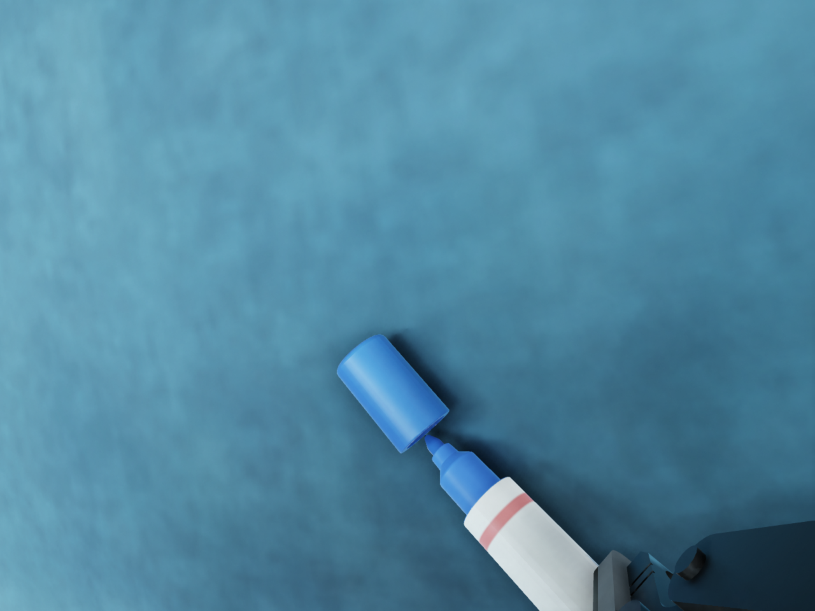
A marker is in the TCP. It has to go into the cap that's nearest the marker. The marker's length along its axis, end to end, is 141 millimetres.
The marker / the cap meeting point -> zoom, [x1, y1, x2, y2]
[390, 390, 540, 540]
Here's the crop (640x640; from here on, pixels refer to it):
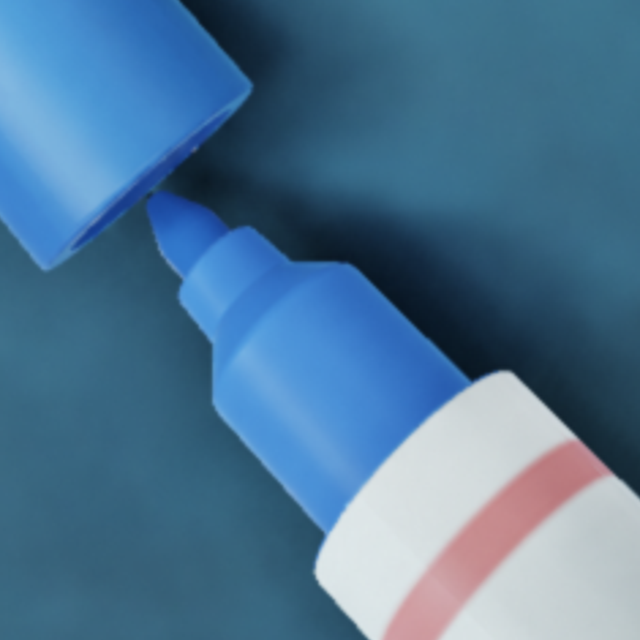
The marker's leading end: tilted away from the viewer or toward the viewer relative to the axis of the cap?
away
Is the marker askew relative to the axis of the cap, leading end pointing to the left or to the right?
left
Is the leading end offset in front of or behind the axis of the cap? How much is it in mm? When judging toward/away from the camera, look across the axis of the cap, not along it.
Unclear from this view: probably between 5.0 mm in front and 8.0 mm behind. A closer look or another angle would help.
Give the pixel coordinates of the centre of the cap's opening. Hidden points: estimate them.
(150, 179)
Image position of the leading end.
(153, 197)
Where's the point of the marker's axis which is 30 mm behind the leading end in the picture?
(465, 527)
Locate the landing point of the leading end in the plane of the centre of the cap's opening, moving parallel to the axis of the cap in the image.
(146, 189)
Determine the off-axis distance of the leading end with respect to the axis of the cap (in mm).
4.5 mm
